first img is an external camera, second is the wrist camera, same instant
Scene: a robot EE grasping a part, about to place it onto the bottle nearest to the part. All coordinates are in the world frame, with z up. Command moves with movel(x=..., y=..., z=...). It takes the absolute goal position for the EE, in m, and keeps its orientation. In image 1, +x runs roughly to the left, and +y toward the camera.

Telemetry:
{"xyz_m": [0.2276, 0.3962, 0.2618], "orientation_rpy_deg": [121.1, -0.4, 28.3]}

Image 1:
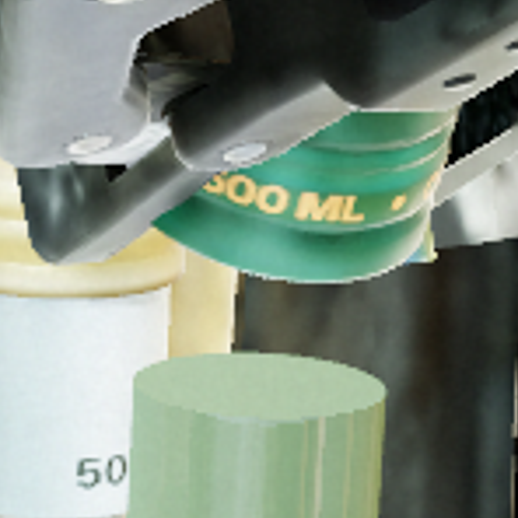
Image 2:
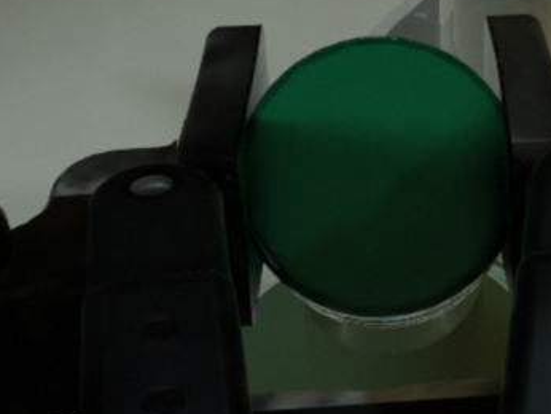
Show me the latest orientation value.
[121.1, -0.4, 28.3]
